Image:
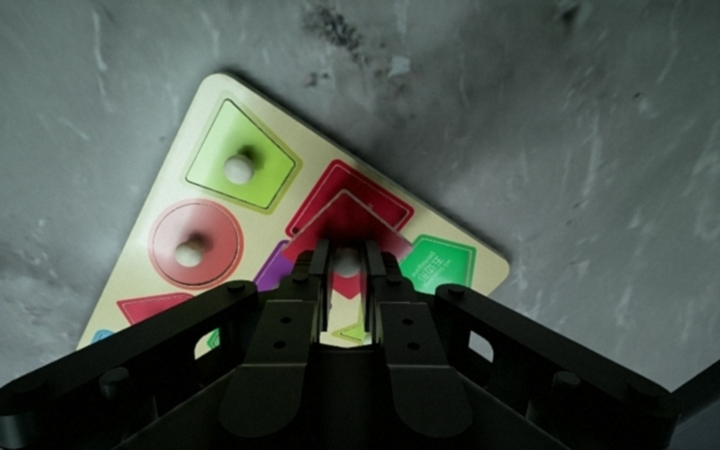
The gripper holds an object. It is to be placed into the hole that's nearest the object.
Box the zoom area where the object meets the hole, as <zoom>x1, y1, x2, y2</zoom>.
<zoom>220, 120, 430, 330</zoom>
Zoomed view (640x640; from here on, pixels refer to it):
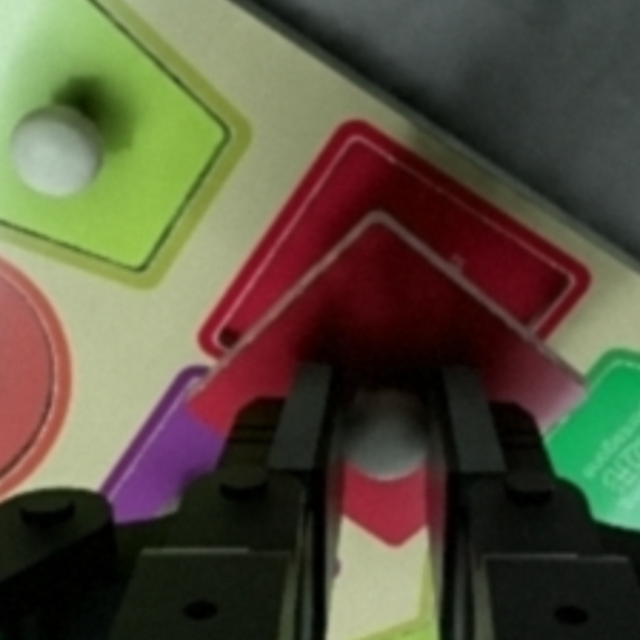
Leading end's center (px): [387, 387]
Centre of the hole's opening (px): [392, 310]
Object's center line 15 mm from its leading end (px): [386, 453]
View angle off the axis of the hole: 27 degrees
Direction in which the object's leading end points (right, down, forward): [-0.02, -0.54, 0.84]
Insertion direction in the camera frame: [-0.02, -0.46, 0.89]
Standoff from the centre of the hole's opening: 24.1 mm
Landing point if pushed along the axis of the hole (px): [388, 312]
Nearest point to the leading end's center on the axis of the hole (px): [391, 385]
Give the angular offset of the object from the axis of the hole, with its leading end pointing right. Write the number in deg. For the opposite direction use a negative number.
0
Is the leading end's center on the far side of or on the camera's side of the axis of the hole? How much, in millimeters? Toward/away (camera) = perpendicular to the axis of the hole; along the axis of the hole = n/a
Far side, 0.3 mm
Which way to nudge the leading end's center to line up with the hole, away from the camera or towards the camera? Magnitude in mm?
Towards, 0.3 mm
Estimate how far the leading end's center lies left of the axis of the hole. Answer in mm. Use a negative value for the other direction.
0.6
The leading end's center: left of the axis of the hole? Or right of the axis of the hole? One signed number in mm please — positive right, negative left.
-0.6
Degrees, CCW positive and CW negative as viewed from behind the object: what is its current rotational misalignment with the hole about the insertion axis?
-9°
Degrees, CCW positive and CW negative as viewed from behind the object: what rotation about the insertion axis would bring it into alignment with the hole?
9°
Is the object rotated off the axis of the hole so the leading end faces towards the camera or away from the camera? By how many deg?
Towards, 5 degrees
